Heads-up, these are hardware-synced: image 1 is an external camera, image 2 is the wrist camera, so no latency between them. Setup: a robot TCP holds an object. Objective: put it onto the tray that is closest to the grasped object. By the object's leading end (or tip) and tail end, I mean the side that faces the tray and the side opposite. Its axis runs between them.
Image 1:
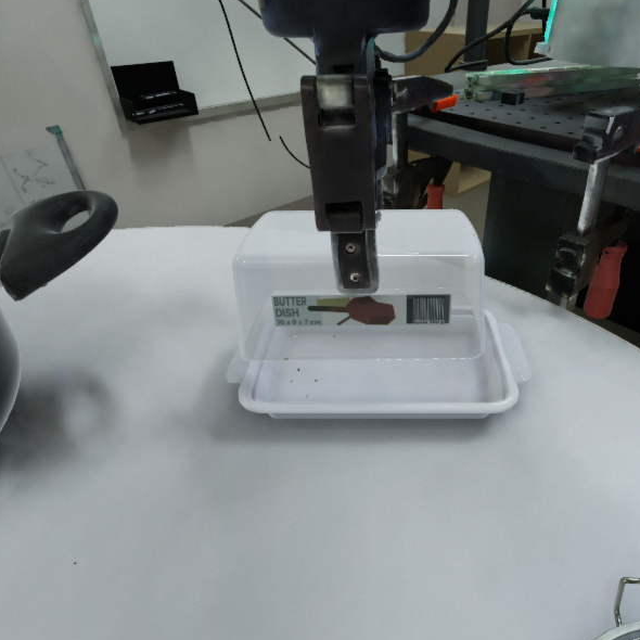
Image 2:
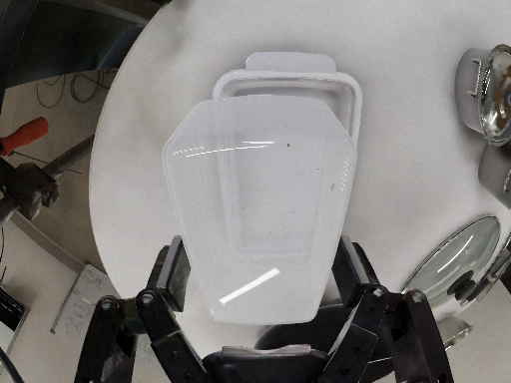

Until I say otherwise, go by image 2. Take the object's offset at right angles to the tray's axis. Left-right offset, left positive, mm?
22 mm
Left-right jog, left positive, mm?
-22 mm
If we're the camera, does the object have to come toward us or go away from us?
toward us
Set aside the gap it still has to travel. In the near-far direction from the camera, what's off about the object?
It's too far from the camera.
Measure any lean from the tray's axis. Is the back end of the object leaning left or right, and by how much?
Left, 4°
